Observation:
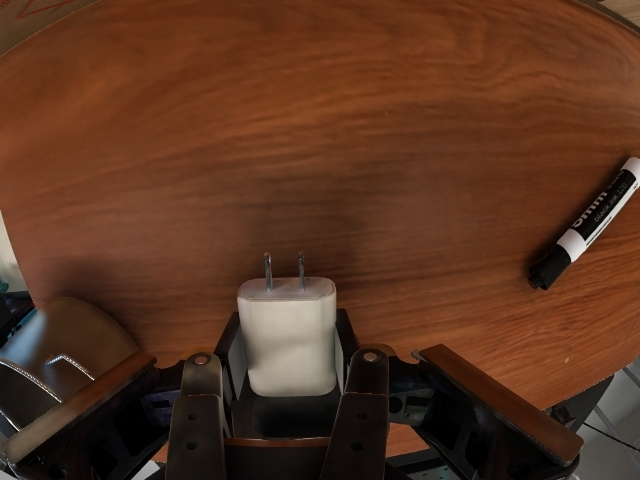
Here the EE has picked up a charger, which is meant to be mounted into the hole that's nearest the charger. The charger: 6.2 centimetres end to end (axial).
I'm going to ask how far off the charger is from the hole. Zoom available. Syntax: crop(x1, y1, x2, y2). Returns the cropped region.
crop(140, 150, 460, 470)
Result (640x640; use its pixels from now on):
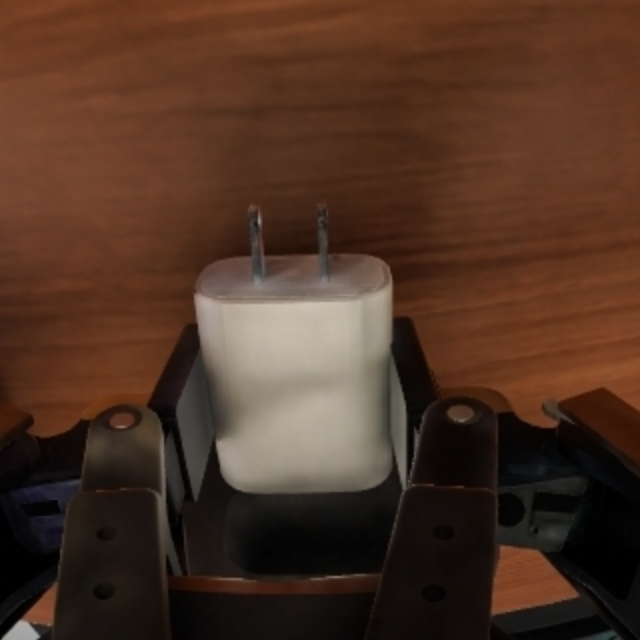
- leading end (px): [306, 460]
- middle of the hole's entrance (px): [321, 523]
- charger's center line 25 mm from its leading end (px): [299, 370]
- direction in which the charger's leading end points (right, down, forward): [0.02, 0.97, 0.24]
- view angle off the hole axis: 37°
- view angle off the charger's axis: 51°
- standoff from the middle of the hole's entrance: 3.6 mm
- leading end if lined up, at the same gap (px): [321, 514]
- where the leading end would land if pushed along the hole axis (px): [307, 470]
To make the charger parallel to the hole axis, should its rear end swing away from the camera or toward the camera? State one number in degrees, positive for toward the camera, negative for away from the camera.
+8
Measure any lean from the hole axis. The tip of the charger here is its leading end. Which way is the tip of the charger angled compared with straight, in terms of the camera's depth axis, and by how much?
Toward the camera, 8°
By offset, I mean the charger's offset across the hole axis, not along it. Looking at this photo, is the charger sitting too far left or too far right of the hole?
It's sitting too far left.
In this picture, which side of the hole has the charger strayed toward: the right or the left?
It has strayed toward the left.
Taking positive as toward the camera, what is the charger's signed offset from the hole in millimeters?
-16.2 mm
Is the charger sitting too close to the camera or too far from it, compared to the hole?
Too far
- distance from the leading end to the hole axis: 16.3 mm
